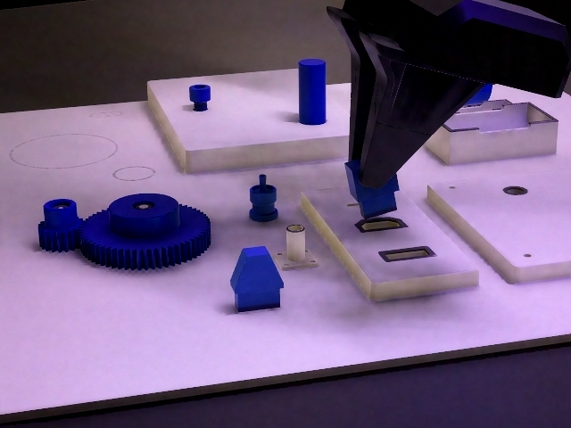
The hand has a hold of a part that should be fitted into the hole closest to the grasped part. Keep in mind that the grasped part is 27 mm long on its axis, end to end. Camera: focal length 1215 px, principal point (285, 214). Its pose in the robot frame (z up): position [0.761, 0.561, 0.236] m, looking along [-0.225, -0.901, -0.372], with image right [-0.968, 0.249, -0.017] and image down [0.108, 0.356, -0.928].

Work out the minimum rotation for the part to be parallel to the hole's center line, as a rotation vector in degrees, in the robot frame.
[0, -11, 0]
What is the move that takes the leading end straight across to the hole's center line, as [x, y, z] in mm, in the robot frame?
[-0.8, -0.2, 0.0]
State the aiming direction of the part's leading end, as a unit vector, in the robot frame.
[-0.19, 0.00, -0.98]
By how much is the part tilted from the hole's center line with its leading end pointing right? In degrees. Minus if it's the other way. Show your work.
Leading end at (378, 211)
10 mm back along its center line: (375, 192)
If it were straight, that would be at (378, 192)
The difference has a component of 3.8 px left
At about 2.13 px/mm, that's 3.8 / 2.13 = 1.8 mm
Its tail end leans asin(1.8 / 10) = 10° that way, so its leading end points right
=> +10
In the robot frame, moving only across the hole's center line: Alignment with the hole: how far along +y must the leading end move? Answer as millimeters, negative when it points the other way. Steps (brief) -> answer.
Move right ≈ 0.7 mm, along [-0.95, 0.32, 0.00]
Move farther from the camera ≈ 0.5 mm, along [-0.32, -0.95, 0.00]
y: 0.7 × 0.32 + 0.5 × -0.95 = -0.3 mm
=> -0.3
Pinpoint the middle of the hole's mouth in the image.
(379, 224)
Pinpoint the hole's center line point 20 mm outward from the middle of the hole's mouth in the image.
(380, 184)
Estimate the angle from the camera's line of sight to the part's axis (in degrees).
65°
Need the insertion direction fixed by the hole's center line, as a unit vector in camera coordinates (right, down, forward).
[0.02, 0.93, 0.37]
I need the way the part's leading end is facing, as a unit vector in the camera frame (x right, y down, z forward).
[0.20, 0.89, 0.41]
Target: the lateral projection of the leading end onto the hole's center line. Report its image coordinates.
(380, 211)
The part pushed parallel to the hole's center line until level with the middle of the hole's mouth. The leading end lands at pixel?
(378, 224)
